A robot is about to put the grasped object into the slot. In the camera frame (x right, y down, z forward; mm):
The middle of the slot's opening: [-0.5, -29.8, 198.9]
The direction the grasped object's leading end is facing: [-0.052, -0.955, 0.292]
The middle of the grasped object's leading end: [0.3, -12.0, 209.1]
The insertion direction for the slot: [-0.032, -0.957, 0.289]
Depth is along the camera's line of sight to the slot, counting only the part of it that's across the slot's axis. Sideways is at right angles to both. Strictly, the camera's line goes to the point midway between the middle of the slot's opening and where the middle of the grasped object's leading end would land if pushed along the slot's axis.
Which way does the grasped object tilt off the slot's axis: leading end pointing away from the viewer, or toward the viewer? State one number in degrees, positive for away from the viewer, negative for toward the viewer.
0

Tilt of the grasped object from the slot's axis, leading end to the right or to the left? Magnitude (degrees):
Left, 1°

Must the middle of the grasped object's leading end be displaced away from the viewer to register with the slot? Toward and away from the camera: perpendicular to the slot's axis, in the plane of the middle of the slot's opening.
No
